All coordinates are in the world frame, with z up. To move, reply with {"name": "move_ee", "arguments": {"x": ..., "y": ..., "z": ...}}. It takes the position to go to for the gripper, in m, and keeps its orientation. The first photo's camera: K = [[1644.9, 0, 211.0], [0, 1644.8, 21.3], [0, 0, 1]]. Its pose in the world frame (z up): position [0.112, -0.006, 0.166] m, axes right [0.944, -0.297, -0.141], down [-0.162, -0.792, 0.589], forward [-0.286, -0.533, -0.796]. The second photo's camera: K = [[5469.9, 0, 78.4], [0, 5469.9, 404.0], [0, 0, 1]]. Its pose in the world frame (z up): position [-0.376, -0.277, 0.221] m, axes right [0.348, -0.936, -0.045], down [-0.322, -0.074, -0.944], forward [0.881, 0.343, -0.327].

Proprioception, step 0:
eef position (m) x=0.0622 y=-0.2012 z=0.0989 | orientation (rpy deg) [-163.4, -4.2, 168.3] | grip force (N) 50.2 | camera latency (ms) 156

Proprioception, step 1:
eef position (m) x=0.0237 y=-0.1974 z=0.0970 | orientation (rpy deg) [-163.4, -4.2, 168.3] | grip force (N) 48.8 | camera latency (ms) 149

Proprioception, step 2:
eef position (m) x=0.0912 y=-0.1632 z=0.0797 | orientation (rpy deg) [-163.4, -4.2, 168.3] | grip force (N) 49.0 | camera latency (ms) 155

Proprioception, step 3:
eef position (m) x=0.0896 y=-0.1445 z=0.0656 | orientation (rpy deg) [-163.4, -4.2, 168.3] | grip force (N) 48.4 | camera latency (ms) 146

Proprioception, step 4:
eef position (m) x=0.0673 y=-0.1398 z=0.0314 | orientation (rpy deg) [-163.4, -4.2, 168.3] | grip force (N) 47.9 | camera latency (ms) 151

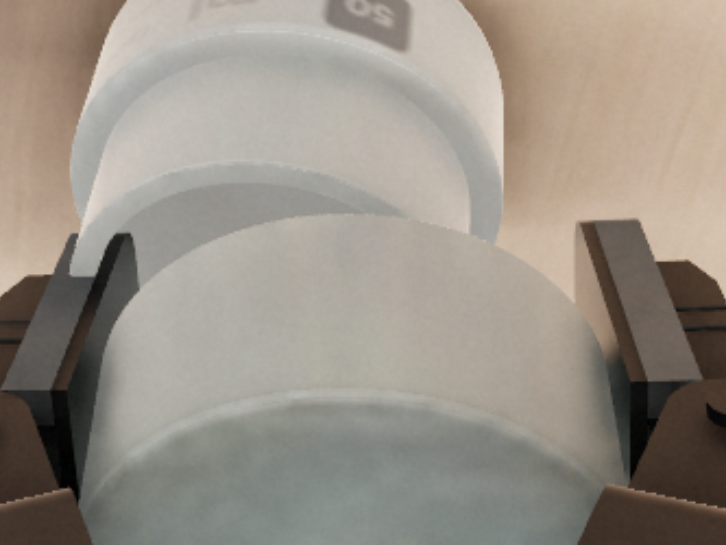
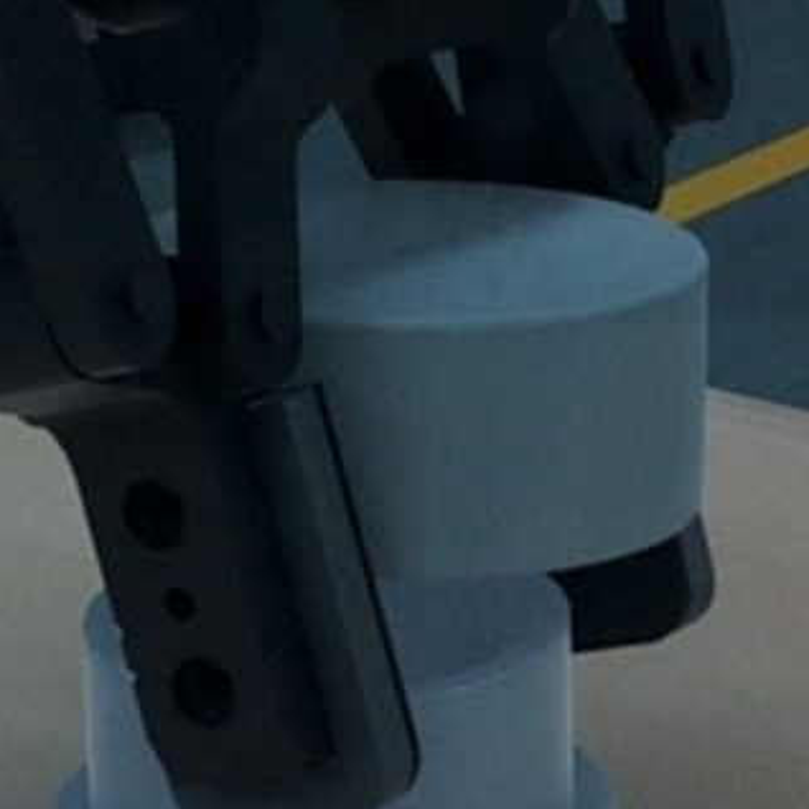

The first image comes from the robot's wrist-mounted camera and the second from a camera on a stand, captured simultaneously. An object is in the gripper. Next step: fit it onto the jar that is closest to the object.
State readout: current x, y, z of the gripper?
x=0.0673 y=-0.1398 z=0.0314
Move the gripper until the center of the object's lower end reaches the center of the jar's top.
{"name": "move_ee", "arguments": {"x": 0.0581, "y": -0.1346, "z": 0.0227}}
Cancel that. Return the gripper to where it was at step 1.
{"name": "move_ee", "arguments": {"x": 0.0237, "y": -0.1974, "z": 0.0970}}
